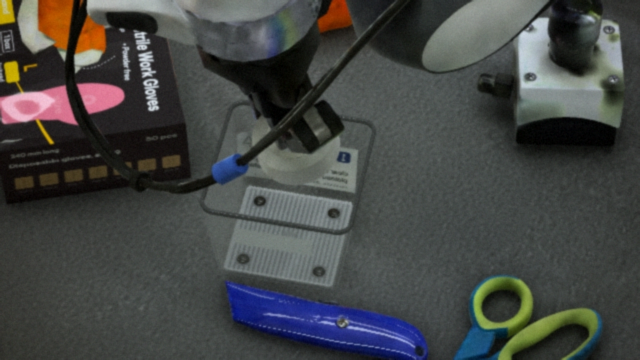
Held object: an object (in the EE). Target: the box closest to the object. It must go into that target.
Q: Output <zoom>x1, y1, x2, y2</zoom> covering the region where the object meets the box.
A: <zoom>160, 20, 500, 360</zoom>
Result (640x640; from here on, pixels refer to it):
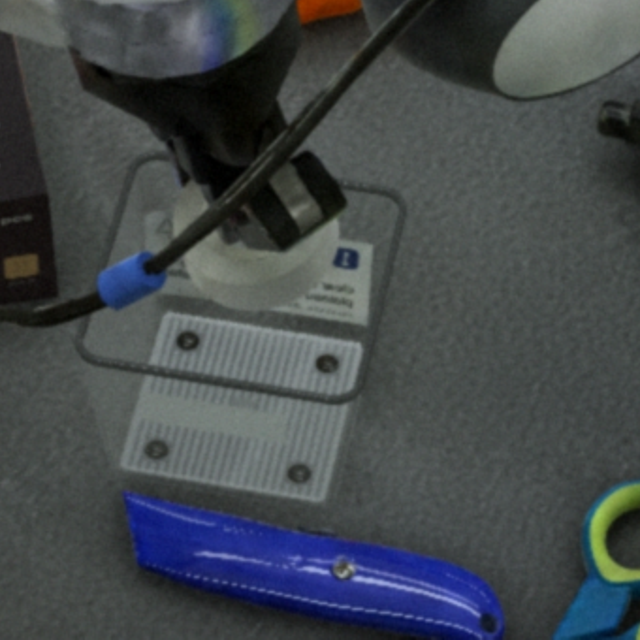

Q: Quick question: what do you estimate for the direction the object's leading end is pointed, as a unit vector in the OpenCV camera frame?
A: [0.18, 0.48, 0.86]

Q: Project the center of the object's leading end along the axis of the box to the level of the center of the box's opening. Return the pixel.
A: (261, 258)

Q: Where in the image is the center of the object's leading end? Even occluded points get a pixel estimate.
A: (261, 242)

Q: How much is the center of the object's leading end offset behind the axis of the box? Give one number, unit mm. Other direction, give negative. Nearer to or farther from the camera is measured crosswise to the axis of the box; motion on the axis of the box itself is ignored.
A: 5.8

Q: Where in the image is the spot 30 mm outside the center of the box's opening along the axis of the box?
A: (244, 213)

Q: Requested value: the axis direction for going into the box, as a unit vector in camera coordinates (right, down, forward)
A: [-0.02, 0.65, 0.76]

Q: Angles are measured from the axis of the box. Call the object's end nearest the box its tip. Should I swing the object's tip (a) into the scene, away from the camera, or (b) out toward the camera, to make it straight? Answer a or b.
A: b

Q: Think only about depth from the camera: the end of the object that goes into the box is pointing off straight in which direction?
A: Away from the camera

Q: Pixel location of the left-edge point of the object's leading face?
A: (184, 249)

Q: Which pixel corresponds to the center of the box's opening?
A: (243, 271)

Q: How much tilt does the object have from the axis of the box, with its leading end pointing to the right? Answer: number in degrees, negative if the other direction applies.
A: 11

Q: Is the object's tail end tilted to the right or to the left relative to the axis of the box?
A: Left

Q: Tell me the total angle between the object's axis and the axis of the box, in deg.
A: 16°
